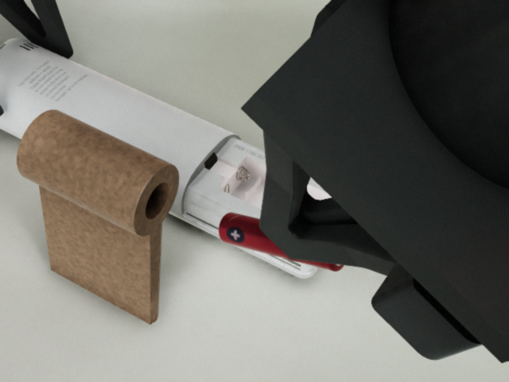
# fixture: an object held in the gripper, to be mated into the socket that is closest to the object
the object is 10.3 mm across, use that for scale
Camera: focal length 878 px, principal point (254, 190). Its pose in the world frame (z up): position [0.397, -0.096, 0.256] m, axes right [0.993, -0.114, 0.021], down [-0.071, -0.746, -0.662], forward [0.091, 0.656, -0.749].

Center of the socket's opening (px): (157, 200)
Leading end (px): (225, 226)
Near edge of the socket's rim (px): (149, 197)
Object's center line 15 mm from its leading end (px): (261, 235)
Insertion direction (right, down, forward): [-0.86, -0.40, 0.33]
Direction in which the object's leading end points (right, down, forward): [-0.79, -0.17, 0.59]
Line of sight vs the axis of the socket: 65.4°
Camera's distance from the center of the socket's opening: 30.3 cm
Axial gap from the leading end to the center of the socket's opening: 29 mm
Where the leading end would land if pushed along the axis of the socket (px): (150, 190)
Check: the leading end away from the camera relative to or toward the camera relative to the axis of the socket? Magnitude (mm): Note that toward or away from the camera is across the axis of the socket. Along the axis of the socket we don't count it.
Toward, 8 mm
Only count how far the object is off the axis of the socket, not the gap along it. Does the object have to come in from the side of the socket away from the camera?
No
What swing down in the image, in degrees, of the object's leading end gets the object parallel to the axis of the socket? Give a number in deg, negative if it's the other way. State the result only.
-9.5
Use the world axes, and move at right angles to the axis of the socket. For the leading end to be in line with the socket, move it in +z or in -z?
-z
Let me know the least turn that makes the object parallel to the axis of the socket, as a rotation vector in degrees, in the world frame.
[13, 16, 2]
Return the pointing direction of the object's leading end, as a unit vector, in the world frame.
[-0.72, 0.60, -0.35]
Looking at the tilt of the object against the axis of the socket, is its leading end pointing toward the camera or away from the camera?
Away
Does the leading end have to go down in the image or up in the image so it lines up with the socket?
Down
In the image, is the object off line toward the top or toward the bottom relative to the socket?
Toward the top
